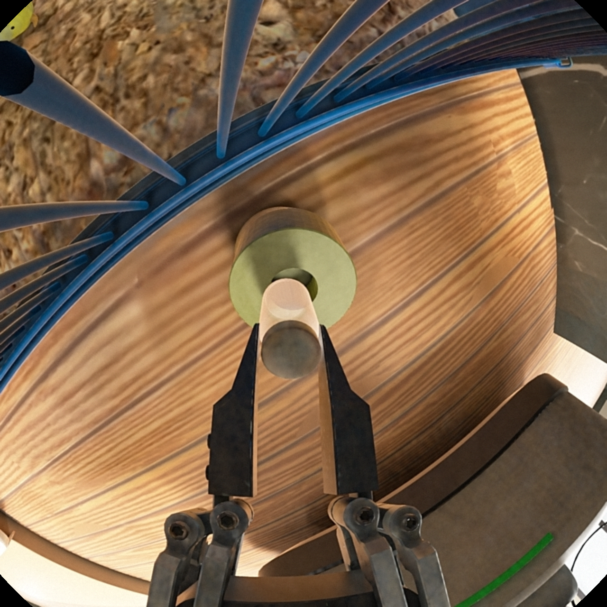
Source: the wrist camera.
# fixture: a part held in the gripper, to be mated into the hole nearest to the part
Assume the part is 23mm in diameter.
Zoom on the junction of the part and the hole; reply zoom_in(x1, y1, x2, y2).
zoom_in(150, 200, 390, 440)
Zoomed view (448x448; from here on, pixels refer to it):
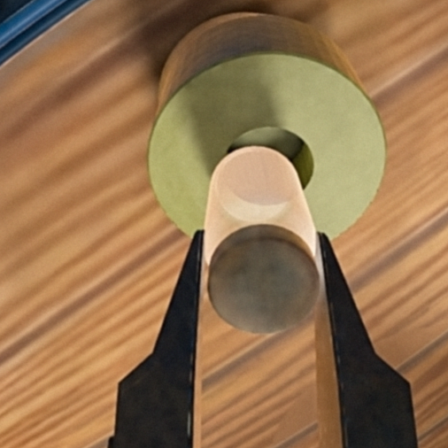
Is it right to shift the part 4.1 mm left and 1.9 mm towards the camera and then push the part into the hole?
Not yet. That move goes the wrong way. Swing the part's rear end 14° away from the camera, pivoting on its leading end. Move the part 4.1 mm right and 1.9 mm towards the camera. Then push it straight in.
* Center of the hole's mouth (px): [268, 168]
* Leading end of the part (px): [254, 187]
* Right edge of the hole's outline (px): [314, 163]
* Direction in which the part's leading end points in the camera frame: [-0.09, -0.35, 0.93]
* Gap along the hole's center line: 5.6 mm
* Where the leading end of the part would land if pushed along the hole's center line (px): [253, 175]
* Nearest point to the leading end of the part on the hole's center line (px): [269, 179]
